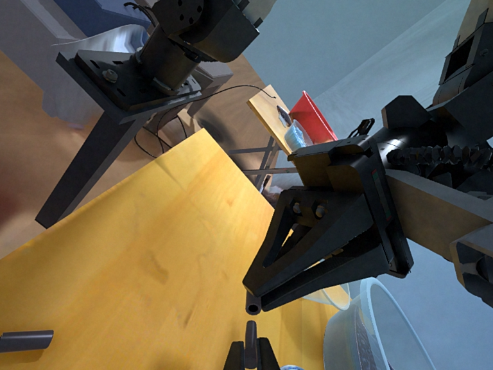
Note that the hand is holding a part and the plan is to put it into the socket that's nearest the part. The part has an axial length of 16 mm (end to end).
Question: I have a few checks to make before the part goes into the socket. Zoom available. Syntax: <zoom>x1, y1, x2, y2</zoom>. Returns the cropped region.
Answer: <zoom>180, 240, 310, 370</zoom>
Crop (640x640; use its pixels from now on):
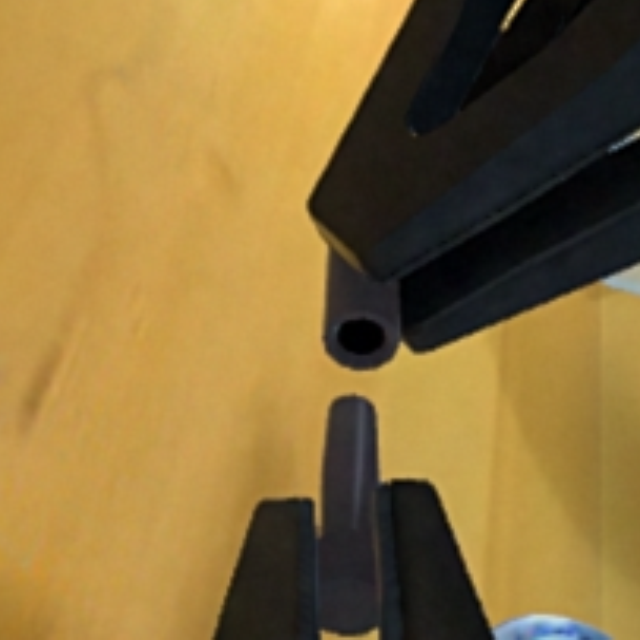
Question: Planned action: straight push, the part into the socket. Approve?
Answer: No. Move the part 0.7 mm right and 10.3 mm away from the camera. Then guide it straight in.
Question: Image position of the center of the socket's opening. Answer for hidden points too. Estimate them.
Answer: [360, 341]
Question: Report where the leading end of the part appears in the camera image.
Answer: [352, 412]
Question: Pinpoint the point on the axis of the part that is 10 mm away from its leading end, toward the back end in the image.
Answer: [348, 526]
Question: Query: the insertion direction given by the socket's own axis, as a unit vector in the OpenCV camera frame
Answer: [0.05, -0.30, 0.95]
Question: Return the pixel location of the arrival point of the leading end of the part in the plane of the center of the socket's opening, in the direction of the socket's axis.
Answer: [355, 265]
